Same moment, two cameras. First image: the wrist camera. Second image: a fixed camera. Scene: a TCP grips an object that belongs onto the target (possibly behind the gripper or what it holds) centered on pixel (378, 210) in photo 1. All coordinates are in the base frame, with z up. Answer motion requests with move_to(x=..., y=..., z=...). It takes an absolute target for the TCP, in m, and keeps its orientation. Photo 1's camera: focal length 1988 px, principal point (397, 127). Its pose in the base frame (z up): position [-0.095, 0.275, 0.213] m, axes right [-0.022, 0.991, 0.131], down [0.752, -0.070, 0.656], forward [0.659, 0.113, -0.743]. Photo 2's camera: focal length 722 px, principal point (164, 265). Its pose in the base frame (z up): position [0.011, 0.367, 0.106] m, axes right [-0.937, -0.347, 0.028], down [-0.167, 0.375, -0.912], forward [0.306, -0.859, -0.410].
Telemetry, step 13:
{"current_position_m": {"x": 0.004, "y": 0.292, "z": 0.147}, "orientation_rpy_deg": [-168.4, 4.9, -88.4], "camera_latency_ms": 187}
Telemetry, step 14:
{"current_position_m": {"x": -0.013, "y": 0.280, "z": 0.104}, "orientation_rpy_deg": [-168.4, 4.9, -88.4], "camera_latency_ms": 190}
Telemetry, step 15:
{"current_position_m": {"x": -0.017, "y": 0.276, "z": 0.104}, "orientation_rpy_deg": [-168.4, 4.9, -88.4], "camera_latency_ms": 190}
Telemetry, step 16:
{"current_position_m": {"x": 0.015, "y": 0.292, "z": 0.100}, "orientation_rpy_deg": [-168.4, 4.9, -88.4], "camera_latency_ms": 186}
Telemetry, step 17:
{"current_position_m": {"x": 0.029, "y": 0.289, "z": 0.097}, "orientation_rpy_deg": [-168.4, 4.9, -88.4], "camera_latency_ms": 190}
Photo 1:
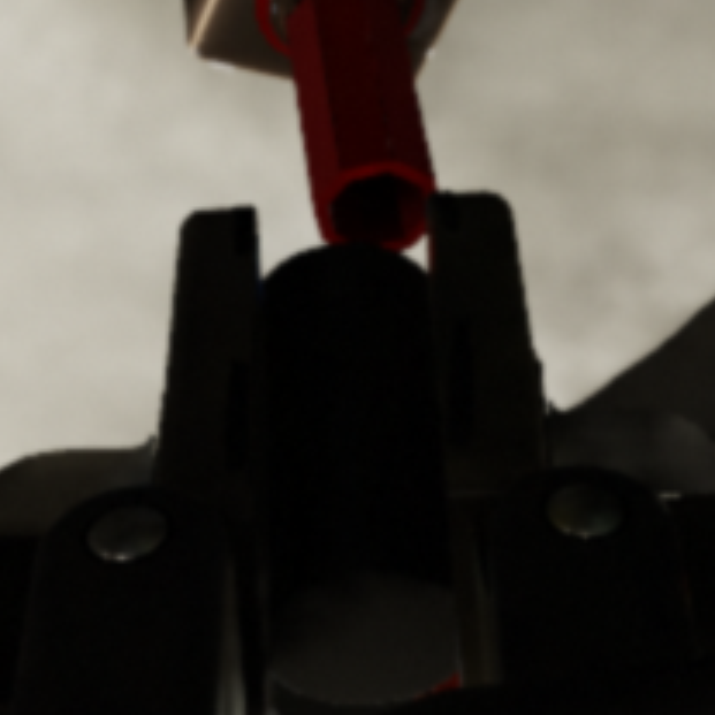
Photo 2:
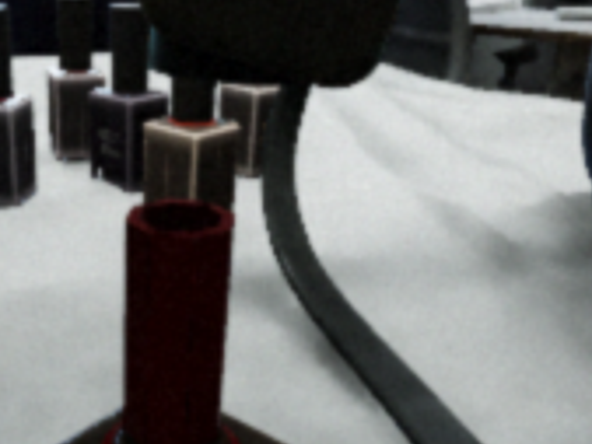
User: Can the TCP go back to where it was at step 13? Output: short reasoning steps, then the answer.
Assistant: Now at {"x": 0.029, "y": 0.289, "z": 0.097}
Move by {"x": -0.025, "y": 0.003, "z": 0.050}
x: 0.029 - 0.025 = 0.004
y: 0.289 + 0.003 = 0.292
z: 0.097 + 0.050 = 0.147
Final answer: move_to(x=0.004, y=0.292, z=0.147)
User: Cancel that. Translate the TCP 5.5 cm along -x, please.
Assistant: move_to(x=-0.026, y=0.289, z=0.097)
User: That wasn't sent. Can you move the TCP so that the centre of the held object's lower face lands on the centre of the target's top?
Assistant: move_to(x=0.032, y=0.294, z=0.082)
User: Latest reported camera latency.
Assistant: 190 ms
